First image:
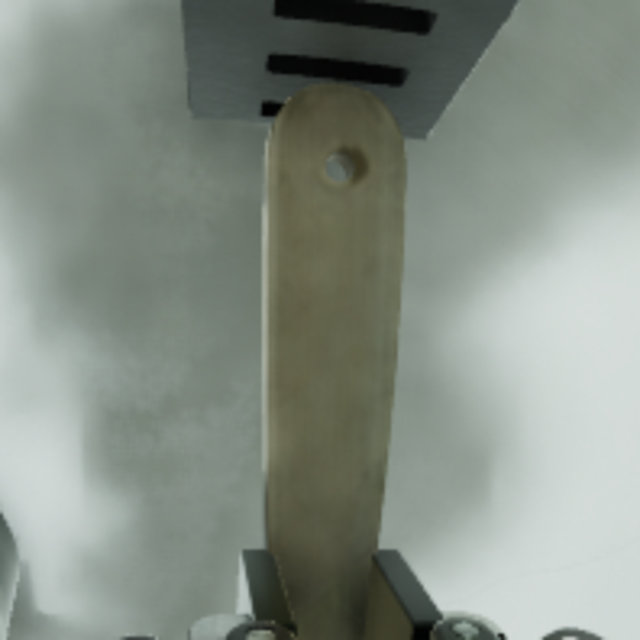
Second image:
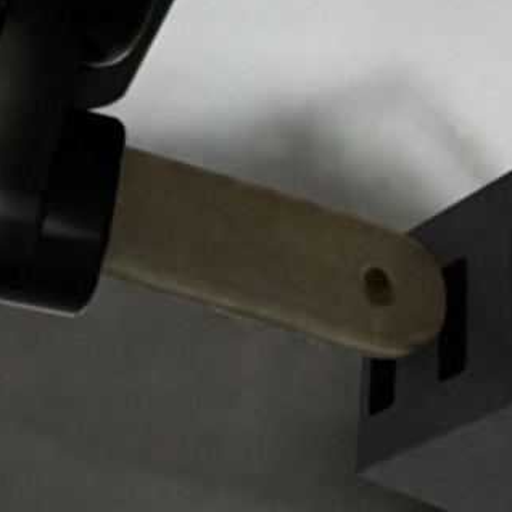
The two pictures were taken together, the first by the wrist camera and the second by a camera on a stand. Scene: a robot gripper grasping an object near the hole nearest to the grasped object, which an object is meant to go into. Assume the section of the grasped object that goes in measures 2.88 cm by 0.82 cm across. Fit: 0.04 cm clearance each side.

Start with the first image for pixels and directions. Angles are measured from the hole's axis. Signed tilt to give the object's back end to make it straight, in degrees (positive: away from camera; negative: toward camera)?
-11.0°
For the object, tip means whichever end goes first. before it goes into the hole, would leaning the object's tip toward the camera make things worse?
yes
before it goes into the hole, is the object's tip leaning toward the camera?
yes
